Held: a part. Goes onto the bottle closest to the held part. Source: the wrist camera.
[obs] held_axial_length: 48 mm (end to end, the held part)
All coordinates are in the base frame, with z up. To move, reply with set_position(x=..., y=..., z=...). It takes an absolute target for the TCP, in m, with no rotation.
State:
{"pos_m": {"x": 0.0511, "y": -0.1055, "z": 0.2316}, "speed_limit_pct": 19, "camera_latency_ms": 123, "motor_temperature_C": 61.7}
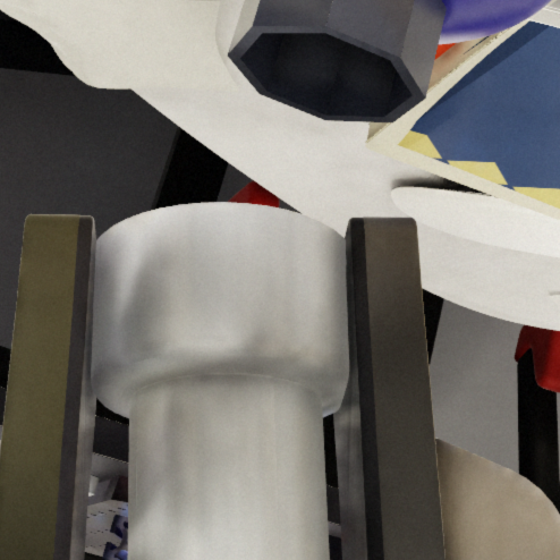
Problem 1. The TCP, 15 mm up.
set_position(x=0.0511, y=-0.1055, z=0.2466)
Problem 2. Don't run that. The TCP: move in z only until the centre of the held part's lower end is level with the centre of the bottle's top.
set_position(x=0.0511, y=-0.1055, z=0.2092)
